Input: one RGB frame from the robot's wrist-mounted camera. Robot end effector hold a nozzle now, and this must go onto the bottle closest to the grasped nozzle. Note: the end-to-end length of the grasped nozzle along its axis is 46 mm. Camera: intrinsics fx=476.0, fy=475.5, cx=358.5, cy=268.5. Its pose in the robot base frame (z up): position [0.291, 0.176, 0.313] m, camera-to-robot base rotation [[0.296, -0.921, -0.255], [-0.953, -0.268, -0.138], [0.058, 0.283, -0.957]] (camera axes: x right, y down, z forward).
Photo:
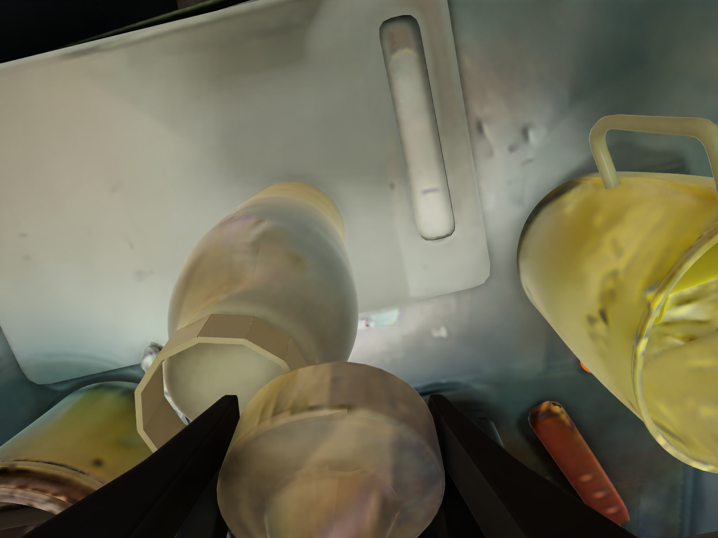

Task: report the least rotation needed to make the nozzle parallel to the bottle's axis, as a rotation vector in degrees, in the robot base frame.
[-1, 5, 0]
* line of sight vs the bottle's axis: 35°
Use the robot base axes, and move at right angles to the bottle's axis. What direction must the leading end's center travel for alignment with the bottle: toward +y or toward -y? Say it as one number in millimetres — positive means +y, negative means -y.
26.0
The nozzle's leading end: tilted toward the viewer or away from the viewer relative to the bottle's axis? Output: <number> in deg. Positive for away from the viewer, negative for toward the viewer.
-5
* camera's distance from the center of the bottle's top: 11.8 cm
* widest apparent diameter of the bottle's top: 173 px
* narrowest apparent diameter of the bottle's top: 146 px
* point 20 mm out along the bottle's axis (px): (198, 475)
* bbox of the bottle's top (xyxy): [134, 336, 307, 484]
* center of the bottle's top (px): (221, 414)
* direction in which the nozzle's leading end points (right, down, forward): [-0.05, -0.36, 0.93]
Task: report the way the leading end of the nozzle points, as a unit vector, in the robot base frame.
[0.08, 0.01, -1.00]
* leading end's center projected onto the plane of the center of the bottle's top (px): (335, 426)
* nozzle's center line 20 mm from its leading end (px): (336, 514)
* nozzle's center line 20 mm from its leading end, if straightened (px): (337, 507)
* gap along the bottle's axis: 4.7 mm
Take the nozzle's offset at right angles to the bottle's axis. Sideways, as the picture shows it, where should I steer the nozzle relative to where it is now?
Further left
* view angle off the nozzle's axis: 41°
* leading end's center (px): (336, 439)
